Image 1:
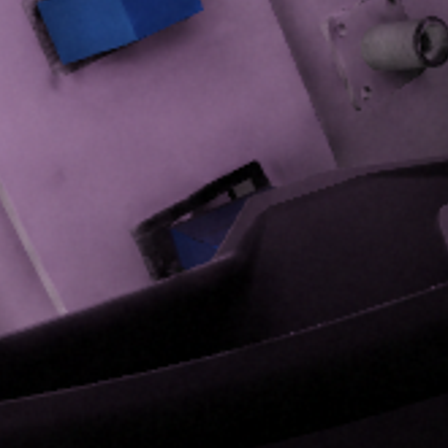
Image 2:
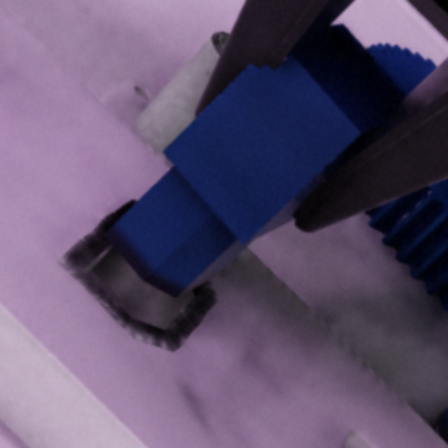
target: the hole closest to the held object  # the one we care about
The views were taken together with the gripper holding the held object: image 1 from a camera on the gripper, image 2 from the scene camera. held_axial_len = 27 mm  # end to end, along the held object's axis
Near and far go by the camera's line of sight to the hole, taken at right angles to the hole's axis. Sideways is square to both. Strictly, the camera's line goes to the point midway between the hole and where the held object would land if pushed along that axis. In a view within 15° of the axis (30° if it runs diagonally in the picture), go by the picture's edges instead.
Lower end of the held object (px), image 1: [226, 233]
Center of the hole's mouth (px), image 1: [215, 234]
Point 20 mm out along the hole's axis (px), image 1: [284, 257]
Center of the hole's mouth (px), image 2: [148, 276]
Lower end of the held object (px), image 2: [166, 254]
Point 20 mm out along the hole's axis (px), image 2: [278, 144]
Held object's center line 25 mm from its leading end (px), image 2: [339, 87]
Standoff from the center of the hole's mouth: 3.0 mm
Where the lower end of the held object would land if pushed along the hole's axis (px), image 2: [147, 273]
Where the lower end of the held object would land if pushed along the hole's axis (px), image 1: [217, 230]
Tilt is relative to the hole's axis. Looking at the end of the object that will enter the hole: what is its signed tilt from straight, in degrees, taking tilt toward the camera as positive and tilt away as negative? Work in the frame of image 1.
2°
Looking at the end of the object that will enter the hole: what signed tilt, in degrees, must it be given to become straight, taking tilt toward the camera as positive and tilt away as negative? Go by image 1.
-2°
